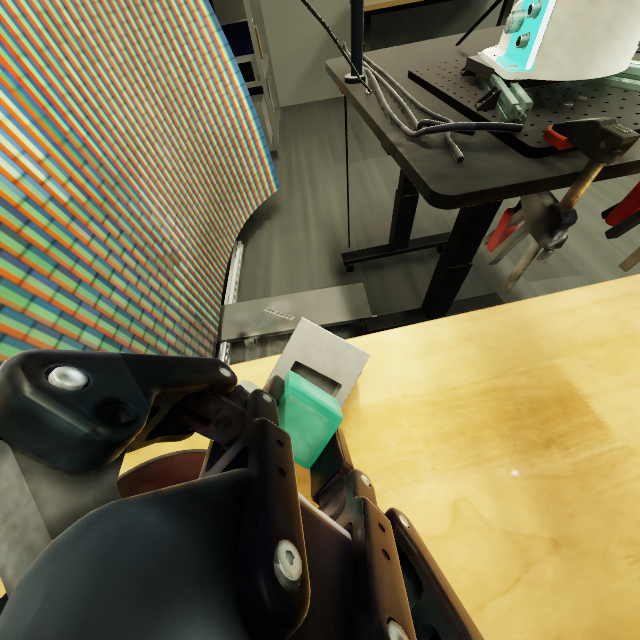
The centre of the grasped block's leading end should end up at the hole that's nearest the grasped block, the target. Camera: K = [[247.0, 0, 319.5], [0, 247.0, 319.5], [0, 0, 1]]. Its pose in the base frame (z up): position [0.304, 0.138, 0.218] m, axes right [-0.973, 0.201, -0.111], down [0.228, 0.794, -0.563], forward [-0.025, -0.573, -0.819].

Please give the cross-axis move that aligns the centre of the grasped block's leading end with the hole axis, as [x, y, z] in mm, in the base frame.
[-3.6, 2.3, -1.6]

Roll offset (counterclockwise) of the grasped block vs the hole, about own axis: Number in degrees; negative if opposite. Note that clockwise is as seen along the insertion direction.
-6

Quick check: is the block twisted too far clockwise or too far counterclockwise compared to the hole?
clockwise

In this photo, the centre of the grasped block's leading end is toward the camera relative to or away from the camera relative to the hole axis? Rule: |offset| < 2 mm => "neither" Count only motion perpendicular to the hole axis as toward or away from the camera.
neither

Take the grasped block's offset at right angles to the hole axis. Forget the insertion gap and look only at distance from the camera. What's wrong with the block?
Too close to the camera.

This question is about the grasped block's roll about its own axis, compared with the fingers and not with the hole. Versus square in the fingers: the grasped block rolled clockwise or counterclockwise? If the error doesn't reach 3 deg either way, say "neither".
counterclockwise

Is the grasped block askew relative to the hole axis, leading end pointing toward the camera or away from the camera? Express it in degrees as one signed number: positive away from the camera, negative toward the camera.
-3

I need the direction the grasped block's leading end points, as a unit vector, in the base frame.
[0.01, -0.62, -0.78]

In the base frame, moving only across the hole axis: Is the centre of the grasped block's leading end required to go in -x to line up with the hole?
yes

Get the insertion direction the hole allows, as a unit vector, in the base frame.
[0.00, -0.58, -0.82]

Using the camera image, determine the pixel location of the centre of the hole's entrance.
(307, 394)

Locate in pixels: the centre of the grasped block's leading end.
(298, 407)

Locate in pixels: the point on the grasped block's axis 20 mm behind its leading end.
(297, 422)

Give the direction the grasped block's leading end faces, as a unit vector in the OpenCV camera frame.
[-0.05, -0.05, 1.00]

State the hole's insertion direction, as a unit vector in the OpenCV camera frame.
[-0.03, 0.00, 1.00]

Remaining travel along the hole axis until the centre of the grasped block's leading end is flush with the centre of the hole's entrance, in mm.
32.2 mm

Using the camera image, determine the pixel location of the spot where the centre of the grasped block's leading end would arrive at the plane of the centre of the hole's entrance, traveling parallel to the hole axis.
(301, 391)

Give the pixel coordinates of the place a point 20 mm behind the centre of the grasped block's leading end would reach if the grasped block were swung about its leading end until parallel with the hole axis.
(296, 420)
